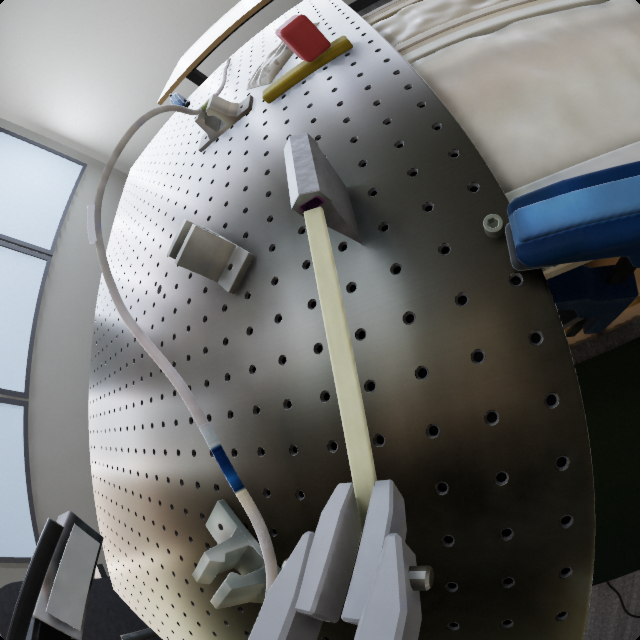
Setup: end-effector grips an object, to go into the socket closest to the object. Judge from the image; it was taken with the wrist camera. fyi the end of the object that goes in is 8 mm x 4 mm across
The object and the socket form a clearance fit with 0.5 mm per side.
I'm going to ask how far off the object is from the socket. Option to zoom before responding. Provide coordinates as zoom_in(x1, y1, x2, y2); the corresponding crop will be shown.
zoom_in(260, 170, 360, 270)
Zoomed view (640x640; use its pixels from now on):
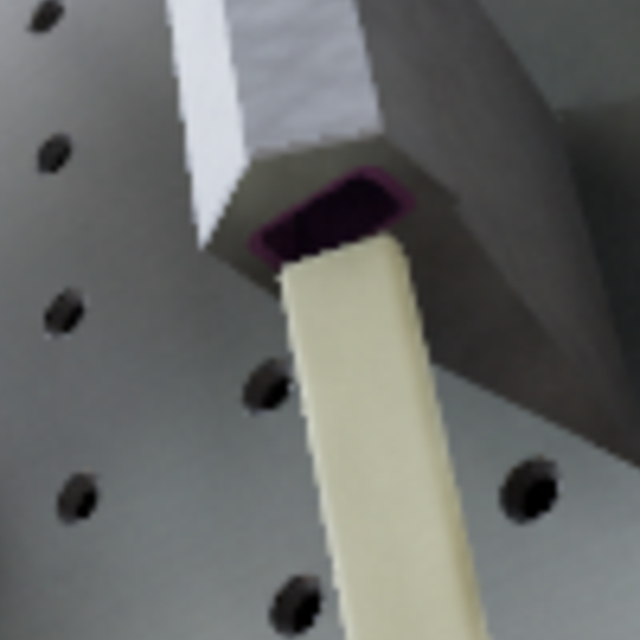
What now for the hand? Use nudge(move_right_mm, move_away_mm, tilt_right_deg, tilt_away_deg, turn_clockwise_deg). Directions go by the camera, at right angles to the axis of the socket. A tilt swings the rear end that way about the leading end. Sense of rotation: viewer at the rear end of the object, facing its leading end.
nudge(-0.2, -0.6, -1, -5, -18)
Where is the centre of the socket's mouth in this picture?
(331, 222)
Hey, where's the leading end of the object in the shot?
(341, 259)
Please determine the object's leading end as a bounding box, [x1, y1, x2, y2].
[279, 228, 403, 290]
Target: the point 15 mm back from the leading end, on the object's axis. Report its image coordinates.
(380, 450)
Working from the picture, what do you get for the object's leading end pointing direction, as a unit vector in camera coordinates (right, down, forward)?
[-0.17, -0.95, 0.27]
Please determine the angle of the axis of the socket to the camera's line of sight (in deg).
48
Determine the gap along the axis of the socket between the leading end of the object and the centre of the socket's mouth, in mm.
2.9
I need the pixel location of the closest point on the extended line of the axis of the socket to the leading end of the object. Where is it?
(337, 254)
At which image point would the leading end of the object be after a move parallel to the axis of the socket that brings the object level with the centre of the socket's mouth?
(335, 228)
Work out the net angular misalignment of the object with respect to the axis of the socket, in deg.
5
